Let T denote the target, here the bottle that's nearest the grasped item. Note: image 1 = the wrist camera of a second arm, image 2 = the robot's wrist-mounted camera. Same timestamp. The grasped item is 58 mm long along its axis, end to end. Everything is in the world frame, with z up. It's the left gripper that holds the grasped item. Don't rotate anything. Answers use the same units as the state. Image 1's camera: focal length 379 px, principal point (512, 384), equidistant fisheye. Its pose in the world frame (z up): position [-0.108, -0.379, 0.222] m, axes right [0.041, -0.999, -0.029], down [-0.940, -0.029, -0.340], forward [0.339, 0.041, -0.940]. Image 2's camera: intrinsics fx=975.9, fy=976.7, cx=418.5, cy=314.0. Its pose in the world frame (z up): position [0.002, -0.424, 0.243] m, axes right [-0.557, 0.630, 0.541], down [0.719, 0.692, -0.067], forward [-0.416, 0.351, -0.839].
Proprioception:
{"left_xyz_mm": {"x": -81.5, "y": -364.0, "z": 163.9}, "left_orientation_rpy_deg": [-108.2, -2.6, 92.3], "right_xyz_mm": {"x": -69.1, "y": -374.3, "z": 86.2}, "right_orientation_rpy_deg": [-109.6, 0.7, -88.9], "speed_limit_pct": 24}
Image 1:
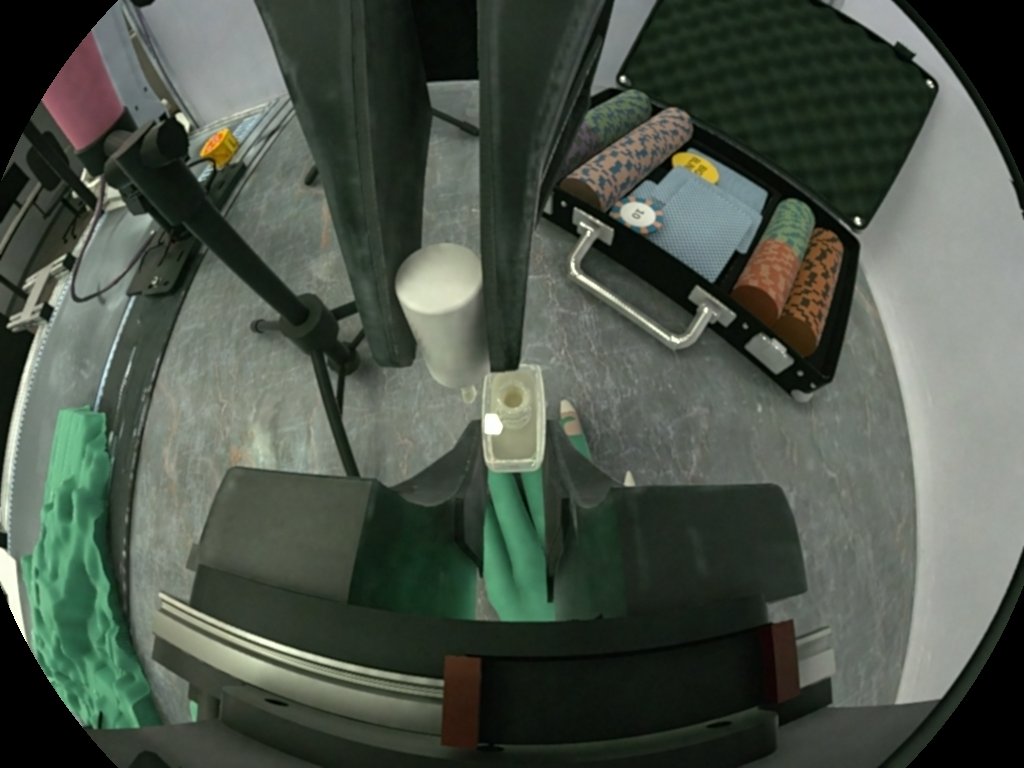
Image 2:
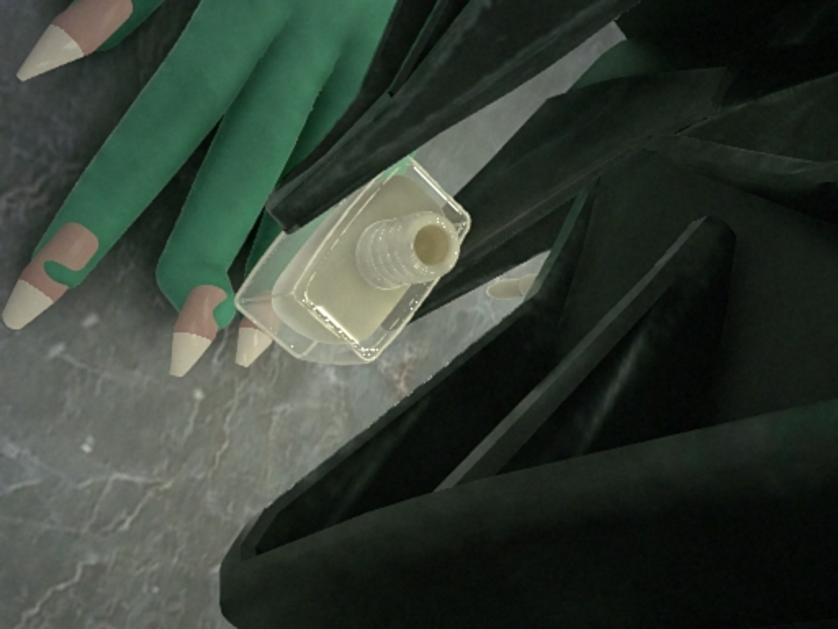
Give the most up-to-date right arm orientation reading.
[-109.6, 0.7, -88.9]
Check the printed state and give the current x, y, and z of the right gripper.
{"x": -69.1, "y": -374.3, "z": 86.2}
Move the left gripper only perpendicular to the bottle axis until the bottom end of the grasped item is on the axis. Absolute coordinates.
{"x": -79.7, "y": -376.7, "z": 163.9}
